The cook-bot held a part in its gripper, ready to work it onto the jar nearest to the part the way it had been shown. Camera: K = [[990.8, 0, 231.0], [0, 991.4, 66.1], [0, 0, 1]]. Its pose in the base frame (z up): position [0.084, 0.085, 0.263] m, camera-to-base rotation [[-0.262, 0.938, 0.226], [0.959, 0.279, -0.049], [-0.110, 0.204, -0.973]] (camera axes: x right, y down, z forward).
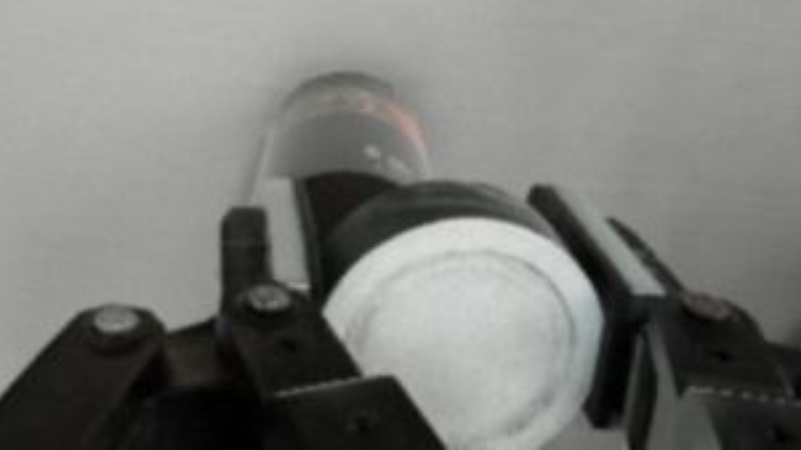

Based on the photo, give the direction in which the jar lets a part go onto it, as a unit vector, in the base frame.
[0.00, 0.00, -1.00]
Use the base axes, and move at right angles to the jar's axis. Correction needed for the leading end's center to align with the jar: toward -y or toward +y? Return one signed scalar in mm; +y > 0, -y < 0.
-10
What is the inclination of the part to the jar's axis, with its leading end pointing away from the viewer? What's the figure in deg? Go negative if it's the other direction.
-8
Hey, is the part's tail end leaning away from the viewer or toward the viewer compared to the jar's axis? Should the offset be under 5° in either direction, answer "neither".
away
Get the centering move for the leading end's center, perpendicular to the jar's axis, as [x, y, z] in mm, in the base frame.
[13.8, -10.0, 0.0]
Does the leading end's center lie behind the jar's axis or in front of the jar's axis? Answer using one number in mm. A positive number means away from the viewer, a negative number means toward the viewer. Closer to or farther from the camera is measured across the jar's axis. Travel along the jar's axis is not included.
-9
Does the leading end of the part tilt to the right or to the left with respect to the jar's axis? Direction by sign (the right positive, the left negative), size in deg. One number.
-8
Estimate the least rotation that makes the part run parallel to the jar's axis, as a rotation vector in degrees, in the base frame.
[10, -4, 0]
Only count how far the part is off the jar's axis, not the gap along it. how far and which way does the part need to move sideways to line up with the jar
14 mm left
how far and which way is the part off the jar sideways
14 mm right
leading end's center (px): x=436, y=303
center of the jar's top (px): x=344, y=275
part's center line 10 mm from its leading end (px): x=453, y=343
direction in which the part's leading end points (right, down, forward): [-0.04, -0.32, 0.95]
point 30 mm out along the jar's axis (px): x=344, y=354
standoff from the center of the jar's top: 33 mm
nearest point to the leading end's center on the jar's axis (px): x=344, y=365
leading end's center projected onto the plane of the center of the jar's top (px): x=419, y=223
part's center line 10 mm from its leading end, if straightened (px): x=442, y=335
